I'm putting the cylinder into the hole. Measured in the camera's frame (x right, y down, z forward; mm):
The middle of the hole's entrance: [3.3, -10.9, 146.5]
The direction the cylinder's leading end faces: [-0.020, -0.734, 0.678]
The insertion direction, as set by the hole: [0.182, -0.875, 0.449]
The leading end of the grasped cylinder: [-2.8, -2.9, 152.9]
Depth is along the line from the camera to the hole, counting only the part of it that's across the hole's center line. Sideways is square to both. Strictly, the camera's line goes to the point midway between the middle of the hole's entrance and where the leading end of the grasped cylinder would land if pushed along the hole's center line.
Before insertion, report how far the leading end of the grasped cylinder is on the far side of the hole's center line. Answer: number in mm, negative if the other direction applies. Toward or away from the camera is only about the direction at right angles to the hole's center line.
10
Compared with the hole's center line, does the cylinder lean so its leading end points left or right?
left
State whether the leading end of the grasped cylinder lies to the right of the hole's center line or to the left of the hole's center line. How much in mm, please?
left, 4 mm
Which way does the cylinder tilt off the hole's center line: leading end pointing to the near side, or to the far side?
far side
